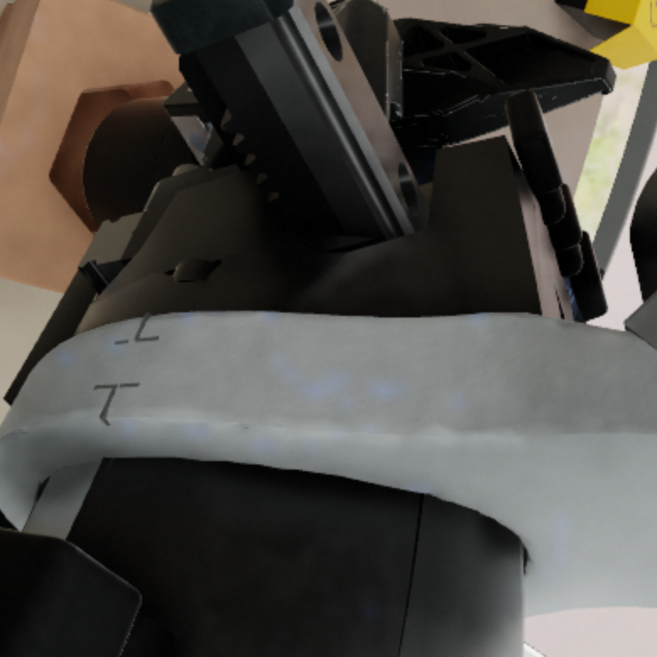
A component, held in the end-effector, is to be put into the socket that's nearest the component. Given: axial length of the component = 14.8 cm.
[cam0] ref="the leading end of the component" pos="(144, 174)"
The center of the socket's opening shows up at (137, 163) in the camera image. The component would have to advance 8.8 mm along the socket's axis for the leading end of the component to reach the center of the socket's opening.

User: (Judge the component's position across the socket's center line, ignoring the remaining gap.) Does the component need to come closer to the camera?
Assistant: No.
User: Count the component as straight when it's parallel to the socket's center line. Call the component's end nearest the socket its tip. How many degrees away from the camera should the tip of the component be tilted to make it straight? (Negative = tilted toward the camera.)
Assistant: 14°
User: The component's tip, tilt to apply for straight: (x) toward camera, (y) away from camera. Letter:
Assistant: y
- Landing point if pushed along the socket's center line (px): (134, 173)
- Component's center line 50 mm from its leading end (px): (260, 181)
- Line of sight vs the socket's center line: 23°
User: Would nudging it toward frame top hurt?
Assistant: No
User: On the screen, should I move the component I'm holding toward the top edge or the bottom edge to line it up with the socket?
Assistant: top
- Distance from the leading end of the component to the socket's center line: 3.6 mm
